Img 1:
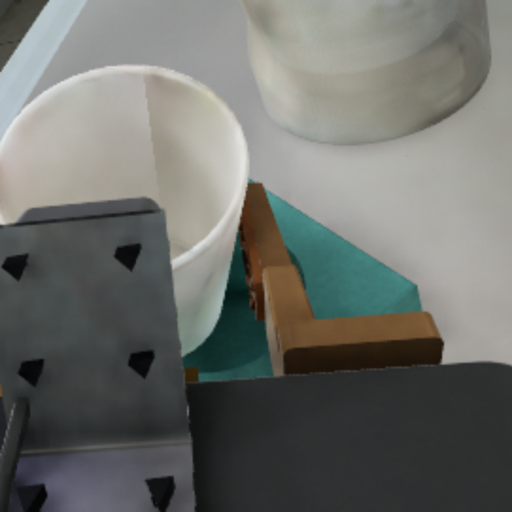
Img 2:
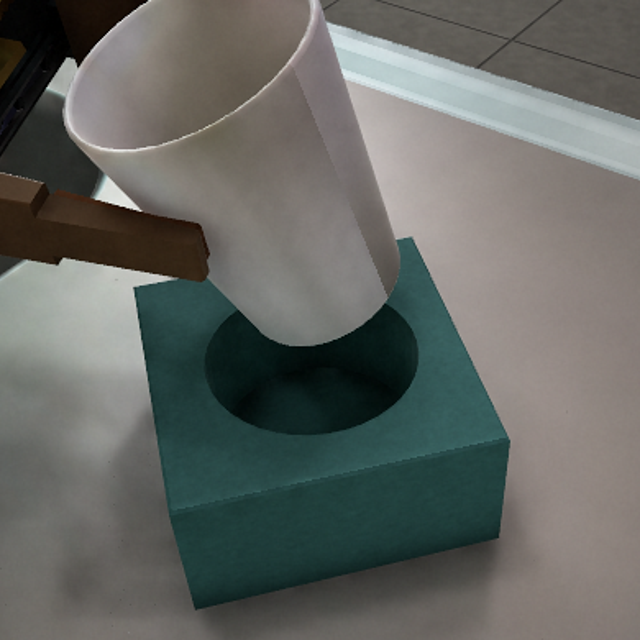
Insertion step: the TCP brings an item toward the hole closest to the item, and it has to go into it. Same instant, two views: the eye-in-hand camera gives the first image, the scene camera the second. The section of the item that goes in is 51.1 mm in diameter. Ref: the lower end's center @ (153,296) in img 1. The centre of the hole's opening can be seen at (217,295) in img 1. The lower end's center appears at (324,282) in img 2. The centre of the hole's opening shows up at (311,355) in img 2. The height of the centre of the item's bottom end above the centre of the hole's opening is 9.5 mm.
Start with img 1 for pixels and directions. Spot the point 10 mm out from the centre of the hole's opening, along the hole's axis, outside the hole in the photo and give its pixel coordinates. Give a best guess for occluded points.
(207,275)
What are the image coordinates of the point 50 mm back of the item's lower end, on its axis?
(132,217)
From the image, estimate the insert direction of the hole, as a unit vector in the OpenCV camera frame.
[0.36, 0.74, 0.57]
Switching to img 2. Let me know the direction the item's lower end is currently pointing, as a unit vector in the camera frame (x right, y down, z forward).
[0.35, 0.56, 0.75]
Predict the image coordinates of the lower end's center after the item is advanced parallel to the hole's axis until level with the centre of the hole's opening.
(326,308)
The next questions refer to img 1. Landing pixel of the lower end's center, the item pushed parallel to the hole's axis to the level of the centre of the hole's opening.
(163,314)
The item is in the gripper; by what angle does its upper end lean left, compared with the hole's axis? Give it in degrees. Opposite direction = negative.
-6.8
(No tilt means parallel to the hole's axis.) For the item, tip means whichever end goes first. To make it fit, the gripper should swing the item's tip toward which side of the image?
Right
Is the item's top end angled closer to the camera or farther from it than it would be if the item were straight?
It's angled closer to the camera.
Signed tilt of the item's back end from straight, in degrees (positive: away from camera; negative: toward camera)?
-19.5°
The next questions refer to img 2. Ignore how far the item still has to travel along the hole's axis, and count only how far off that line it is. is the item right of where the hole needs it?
yes
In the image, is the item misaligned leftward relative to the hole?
No
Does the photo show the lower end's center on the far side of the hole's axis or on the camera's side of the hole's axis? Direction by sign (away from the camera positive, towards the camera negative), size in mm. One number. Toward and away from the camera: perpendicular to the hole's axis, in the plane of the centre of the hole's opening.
18
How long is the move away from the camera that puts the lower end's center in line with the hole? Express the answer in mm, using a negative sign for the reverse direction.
-18
